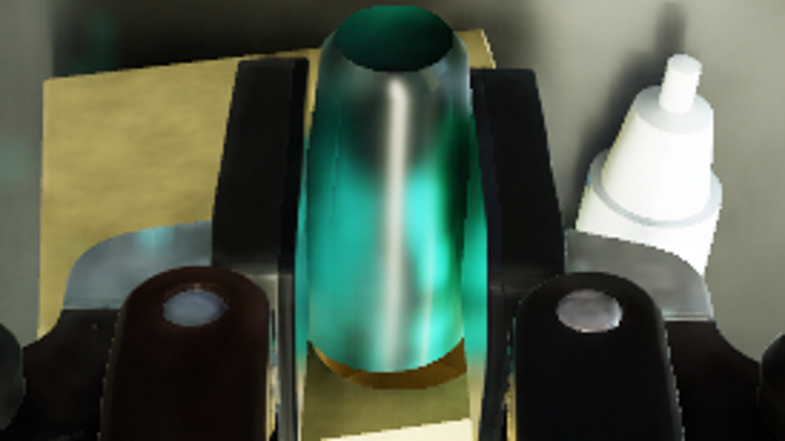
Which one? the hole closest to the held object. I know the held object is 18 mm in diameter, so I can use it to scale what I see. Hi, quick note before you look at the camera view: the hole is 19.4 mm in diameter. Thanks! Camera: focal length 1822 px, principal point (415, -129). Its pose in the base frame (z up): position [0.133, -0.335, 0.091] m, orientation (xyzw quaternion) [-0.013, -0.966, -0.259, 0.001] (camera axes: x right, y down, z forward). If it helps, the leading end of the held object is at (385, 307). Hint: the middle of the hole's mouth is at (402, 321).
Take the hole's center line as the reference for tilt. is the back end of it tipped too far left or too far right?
right
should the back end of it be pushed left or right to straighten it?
left
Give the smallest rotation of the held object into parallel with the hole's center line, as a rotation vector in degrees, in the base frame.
[0, 0, 2]
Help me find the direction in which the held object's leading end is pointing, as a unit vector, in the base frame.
[0.03, 1.00, -0.01]
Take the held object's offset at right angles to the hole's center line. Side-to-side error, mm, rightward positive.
-1.8 mm
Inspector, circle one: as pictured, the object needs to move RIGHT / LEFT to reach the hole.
Right
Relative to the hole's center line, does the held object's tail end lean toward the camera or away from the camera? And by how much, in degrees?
0 degrees
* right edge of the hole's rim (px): (497, 316)
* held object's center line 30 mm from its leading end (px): (385, 72)
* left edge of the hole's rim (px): (308, 325)
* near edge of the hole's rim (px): (406, 391)
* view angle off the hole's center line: 46 degrees
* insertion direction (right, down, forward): [0.02, 0.87, 0.50]
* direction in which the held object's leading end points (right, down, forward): [-0.01, 0.86, 0.51]
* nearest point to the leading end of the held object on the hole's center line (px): (402, 307)
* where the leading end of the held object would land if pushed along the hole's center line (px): (385, 321)
